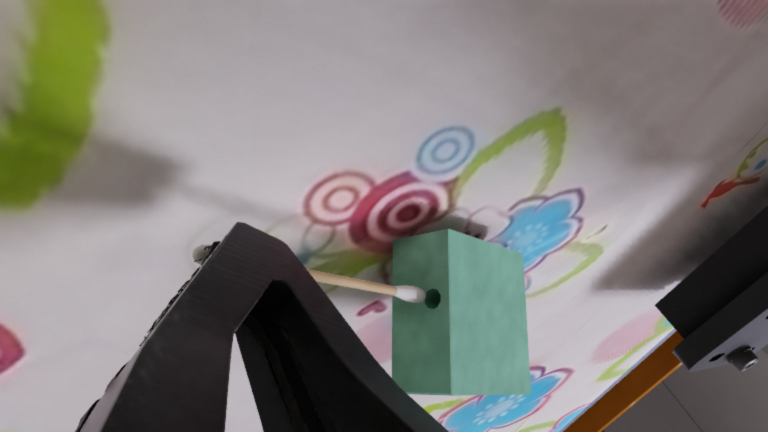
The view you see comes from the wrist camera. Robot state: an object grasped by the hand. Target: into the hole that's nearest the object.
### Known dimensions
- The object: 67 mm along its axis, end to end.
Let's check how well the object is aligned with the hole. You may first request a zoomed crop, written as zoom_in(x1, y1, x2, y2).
zoom_in(330, 230, 470, 370)
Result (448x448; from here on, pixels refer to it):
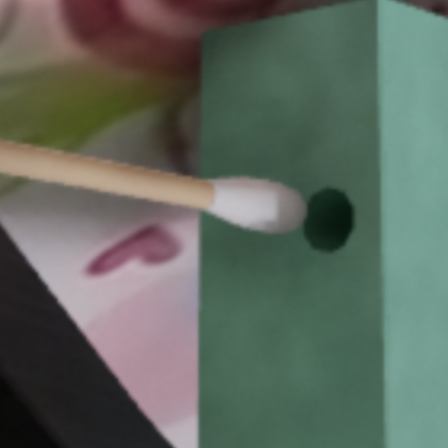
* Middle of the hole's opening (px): (328, 220)
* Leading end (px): (300, 212)
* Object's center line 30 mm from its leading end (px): (36, 161)
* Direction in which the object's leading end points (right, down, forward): [0.66, 0.22, 0.72]
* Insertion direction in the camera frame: [0.67, 0.21, 0.71]
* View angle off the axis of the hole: 38.2°
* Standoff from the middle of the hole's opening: 0.2 mm
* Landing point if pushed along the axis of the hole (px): (301, 213)
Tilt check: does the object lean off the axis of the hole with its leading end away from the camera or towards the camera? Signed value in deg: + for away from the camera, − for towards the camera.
0.7
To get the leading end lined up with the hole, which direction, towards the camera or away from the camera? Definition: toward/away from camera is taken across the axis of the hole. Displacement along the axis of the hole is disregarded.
Towards
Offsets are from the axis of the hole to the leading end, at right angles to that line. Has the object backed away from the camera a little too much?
Yes
